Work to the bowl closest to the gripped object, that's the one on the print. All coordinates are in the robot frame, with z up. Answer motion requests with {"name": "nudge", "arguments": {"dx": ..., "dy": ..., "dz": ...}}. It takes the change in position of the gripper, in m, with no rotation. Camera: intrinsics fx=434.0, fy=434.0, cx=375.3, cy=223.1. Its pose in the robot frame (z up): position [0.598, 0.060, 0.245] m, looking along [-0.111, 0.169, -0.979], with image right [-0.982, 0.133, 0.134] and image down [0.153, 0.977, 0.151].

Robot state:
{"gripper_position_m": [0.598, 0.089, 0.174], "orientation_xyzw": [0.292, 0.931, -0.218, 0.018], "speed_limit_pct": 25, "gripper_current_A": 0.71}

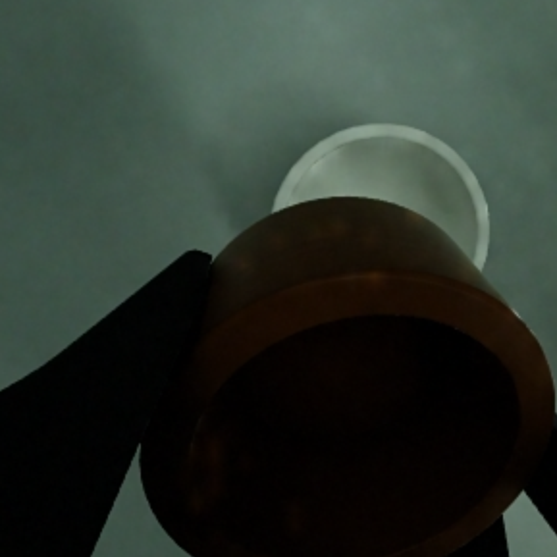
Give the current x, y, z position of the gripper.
[0.598, 0.089, 0.174]
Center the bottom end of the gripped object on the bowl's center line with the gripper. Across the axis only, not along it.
{"name": "nudge", "arguments": {"dx": -0.023, "dy": 0.009, "dz": 0.000}}
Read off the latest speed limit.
25%
